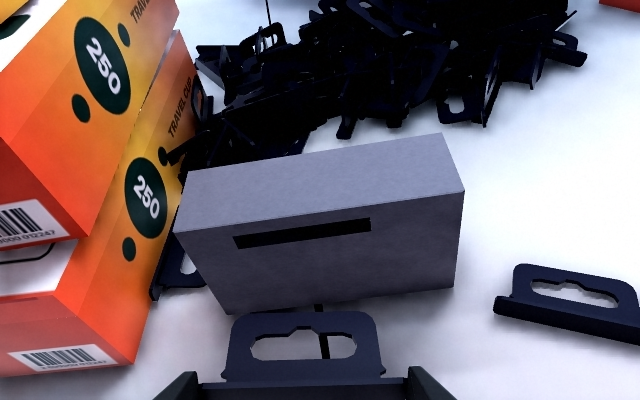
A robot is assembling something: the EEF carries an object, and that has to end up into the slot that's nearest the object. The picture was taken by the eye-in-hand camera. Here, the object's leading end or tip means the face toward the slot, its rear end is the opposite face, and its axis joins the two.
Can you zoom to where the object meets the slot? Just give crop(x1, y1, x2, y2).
crop(130, 80, 450, 400)
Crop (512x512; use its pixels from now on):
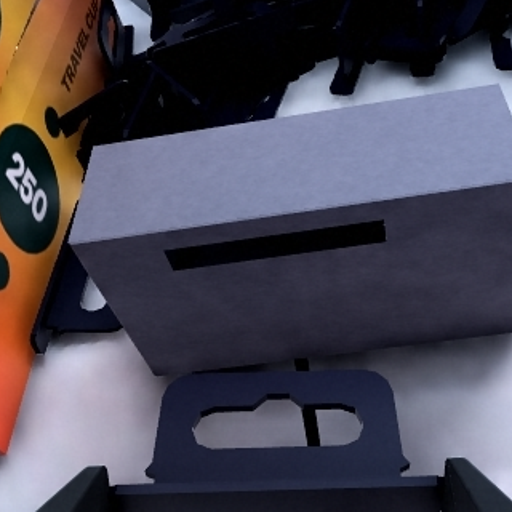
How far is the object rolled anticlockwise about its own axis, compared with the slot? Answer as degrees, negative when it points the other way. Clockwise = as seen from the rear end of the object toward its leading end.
-9.5
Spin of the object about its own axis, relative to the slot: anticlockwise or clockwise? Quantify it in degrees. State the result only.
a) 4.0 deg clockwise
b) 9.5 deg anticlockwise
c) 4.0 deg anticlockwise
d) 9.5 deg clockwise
d
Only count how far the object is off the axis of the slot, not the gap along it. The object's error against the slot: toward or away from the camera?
Away
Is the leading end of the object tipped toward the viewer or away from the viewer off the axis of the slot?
away
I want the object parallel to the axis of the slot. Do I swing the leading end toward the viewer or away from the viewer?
toward
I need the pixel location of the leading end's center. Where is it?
(278, 374)
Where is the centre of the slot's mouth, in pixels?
(275, 246)
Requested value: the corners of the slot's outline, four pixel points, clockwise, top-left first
(163, 250), (383, 219), (386, 241), (173, 270)
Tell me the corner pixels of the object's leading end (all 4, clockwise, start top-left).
(174, 374), (380, 368), (379, 374), (176, 379)
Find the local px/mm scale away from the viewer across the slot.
3.1
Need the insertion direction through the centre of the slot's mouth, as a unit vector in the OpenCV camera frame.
[-0.04, -0.72, 0.70]
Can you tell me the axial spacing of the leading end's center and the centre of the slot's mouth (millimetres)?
28.1 mm
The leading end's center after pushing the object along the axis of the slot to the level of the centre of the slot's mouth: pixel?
(276, 255)
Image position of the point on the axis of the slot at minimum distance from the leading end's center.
(277, 365)
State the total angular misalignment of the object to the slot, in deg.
6.7 deg
